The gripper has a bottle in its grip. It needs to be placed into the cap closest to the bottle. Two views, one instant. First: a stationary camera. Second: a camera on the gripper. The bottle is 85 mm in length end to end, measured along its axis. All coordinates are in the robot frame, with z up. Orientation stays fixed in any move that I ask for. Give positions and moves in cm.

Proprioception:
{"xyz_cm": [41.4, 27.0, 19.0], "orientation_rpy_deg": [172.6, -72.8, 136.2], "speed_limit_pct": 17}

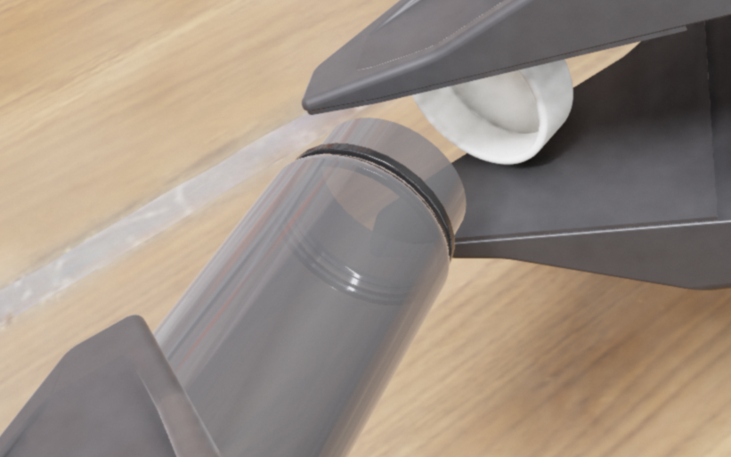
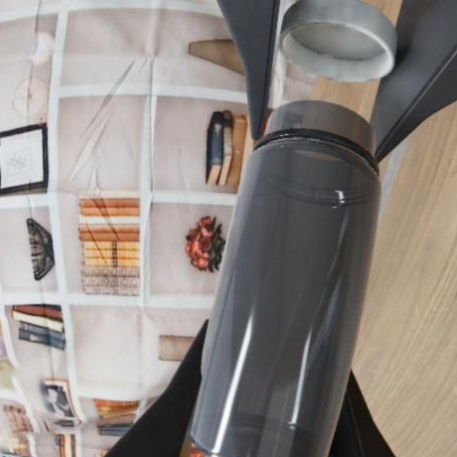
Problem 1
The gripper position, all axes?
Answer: [41.4, 27.0, 19.0]
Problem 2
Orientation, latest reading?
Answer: [172.6, -72.8, 136.2]
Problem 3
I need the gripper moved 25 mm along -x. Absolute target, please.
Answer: [38.9, 27.0, 19.0]
